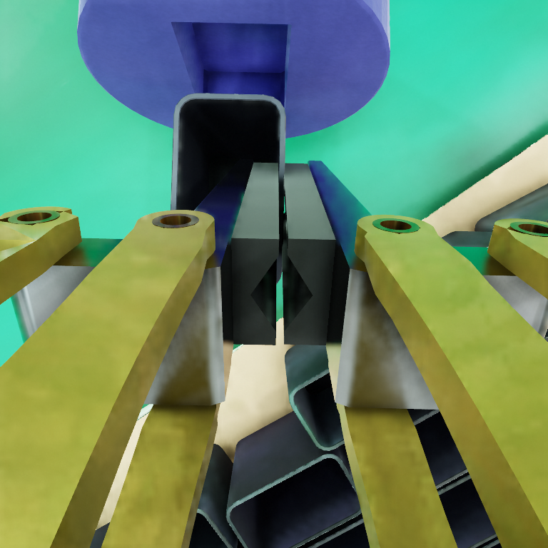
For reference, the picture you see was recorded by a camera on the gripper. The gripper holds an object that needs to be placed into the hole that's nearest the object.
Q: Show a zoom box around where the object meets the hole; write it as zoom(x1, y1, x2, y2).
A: zoom(140, 0, 350, 210)
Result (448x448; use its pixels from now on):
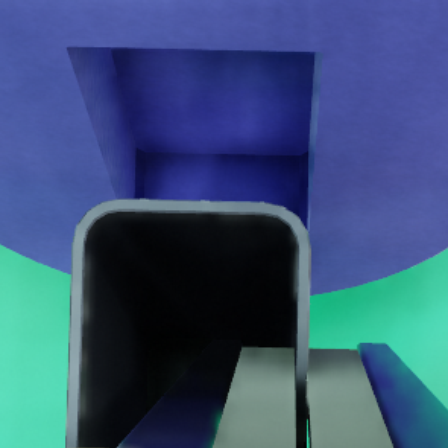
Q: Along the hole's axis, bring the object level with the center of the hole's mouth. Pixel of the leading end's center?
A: (212, 173)
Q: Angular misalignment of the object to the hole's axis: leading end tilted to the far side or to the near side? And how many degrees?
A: 4° to the near side
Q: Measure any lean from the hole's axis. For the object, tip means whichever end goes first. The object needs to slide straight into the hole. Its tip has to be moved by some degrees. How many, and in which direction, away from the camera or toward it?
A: 4 degrees, away from the camera.
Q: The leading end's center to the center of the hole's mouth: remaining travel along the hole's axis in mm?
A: 17.2 mm
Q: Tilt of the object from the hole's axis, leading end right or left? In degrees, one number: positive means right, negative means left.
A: 0
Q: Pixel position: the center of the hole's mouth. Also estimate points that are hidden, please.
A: (210, 171)
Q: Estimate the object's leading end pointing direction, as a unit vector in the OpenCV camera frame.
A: [0.02, -1.00, 0.03]
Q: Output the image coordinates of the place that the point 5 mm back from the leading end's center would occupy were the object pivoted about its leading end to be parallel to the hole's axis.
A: (208, 308)
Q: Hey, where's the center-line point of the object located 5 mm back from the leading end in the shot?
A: (208, 309)
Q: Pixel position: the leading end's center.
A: (209, 278)
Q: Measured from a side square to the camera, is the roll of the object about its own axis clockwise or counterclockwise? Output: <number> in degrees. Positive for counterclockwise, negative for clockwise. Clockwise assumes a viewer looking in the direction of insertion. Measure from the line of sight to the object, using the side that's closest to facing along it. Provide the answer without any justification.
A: 5
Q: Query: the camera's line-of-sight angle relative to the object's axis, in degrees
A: 69
